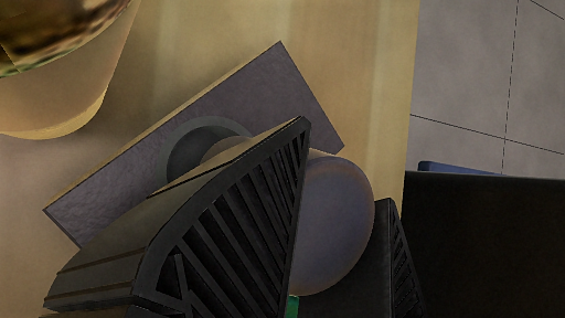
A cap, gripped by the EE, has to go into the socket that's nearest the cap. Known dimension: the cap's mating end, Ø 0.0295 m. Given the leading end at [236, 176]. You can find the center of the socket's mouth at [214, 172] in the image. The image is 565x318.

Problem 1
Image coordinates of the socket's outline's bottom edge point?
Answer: [206, 219]
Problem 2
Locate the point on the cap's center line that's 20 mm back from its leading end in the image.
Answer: [266, 196]
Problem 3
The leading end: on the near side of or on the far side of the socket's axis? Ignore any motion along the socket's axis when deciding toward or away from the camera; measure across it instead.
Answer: far side
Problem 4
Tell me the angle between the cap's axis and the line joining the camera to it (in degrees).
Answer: 30
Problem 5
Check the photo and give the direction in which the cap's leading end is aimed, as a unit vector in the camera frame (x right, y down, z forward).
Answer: [-0.52, -0.23, 0.82]
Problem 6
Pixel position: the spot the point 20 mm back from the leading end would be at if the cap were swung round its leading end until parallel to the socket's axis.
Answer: [262, 180]
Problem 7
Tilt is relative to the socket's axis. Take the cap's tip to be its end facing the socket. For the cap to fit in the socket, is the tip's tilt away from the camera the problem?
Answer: No
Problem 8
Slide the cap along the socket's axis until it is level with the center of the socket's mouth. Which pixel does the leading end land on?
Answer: [221, 174]
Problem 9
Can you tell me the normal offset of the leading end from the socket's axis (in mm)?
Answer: 3
